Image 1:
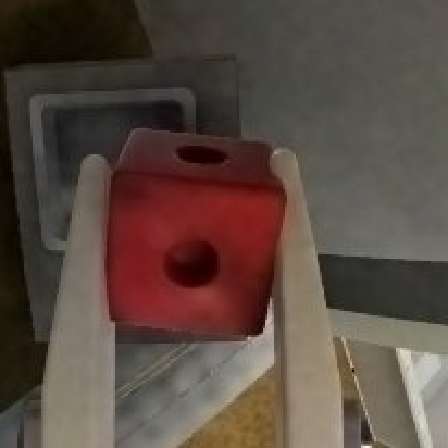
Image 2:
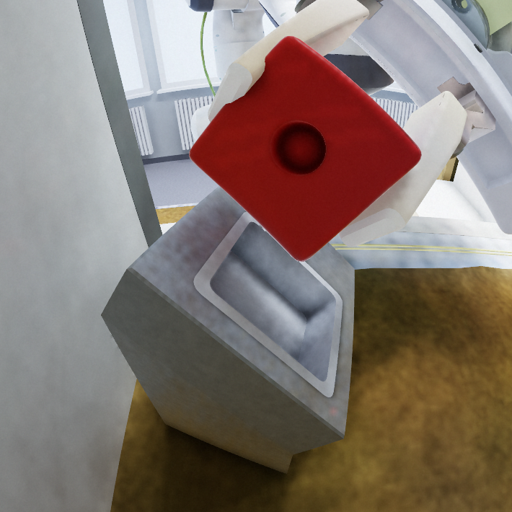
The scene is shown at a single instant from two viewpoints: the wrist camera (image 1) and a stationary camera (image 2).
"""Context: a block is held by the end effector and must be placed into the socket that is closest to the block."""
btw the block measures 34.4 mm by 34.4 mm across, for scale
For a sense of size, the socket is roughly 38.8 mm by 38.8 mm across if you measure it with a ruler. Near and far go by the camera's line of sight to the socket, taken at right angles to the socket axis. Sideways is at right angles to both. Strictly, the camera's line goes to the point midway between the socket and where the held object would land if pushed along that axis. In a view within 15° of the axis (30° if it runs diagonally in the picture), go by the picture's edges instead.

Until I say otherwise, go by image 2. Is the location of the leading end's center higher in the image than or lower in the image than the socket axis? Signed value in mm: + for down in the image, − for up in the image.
-22.3

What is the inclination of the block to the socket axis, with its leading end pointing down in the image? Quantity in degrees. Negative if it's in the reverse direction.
+1

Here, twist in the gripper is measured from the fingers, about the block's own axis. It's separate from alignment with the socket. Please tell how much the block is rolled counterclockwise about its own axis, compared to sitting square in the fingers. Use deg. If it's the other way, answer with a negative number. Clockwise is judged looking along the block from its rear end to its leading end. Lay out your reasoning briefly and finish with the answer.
Across its leading end, its midline runs from (215, 154) to (311, 246)
Square in the fingers, that would run from (211, 154) to (312, 243)
So it's rolled about 9° clockwise
=> -9

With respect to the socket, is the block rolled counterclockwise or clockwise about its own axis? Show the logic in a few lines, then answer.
Across its leading end, its midline runs from (215, 154) to (311, 246)
Matched to the socket, that would run from (211, 154) to (312, 242)
So it's rolled about 9° clockwise
=> Clockwise

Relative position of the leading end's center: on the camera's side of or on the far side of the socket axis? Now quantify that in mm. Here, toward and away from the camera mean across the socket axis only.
0.5 mm to the camera's side

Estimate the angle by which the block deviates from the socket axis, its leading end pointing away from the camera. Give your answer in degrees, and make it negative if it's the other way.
-5
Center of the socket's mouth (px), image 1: (115, 173)
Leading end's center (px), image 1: (195, 199)
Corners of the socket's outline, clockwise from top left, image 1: (40, 105), (182, 99), (190, 238), (53, 240)
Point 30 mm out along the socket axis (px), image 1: (95, 205)
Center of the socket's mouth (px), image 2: (286, 292)
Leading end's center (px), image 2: (263, 198)
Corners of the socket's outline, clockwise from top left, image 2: (251, 219), (336, 297), (325, 385), (206, 285)
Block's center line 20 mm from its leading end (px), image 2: (318, 141)
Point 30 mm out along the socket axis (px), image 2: (370, 225)
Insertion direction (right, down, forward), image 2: [-0.56, 0.47, 0.68]
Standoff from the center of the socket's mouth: 14.6 mm
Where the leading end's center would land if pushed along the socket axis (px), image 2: (229, 234)
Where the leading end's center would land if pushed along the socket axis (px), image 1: (196, 183)

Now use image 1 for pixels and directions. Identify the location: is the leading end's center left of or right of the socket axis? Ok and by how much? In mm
21.8 mm right

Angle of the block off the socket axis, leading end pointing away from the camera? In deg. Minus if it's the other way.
-5
